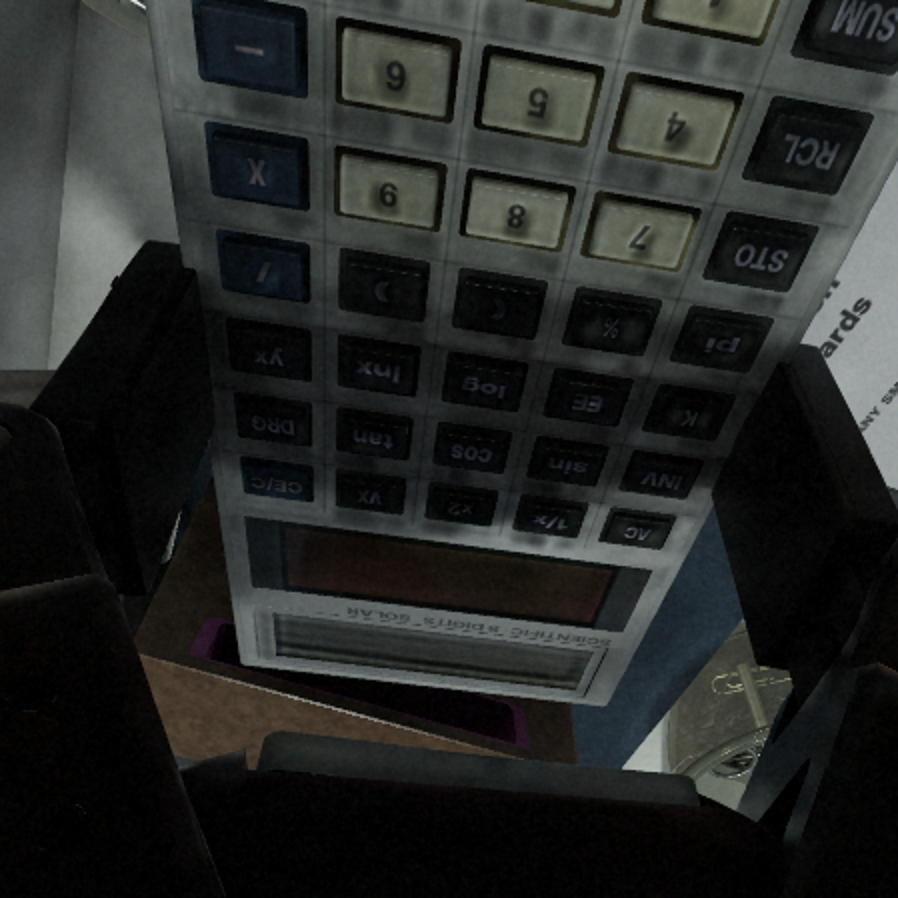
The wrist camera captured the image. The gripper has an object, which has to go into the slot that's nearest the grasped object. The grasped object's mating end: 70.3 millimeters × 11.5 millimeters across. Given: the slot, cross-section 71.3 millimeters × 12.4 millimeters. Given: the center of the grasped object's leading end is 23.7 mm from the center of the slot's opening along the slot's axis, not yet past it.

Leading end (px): (429, 663)
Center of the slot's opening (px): (371, 683)
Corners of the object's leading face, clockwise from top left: (253, 619), (602, 661), (605, 707), (242, 665)
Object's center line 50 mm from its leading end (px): (464, 472)
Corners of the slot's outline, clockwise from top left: (219, 620), (514, 706), (516, 744), (205, 657)
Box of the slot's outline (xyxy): [205, 620, 516, 744]
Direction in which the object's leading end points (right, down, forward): [-0.15, 0.58, 0.80]
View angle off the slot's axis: 47 degrees
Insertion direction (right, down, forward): [-0.38, 0.71, 0.60]
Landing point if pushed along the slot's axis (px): (390, 740)
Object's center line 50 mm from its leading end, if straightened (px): (539, 445)

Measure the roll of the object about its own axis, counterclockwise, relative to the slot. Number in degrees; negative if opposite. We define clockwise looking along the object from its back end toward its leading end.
1

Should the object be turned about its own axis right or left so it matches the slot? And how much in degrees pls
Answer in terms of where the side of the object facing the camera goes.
Left, 1 degree

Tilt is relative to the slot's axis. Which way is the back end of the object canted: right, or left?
It's canted left.

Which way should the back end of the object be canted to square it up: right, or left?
It should be canted right.

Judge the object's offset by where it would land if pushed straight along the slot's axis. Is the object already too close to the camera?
Yes

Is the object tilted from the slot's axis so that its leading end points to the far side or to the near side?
Far side

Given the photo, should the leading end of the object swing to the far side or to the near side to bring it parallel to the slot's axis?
Near side

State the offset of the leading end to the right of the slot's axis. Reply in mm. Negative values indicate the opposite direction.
9.1
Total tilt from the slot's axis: 19 degrees
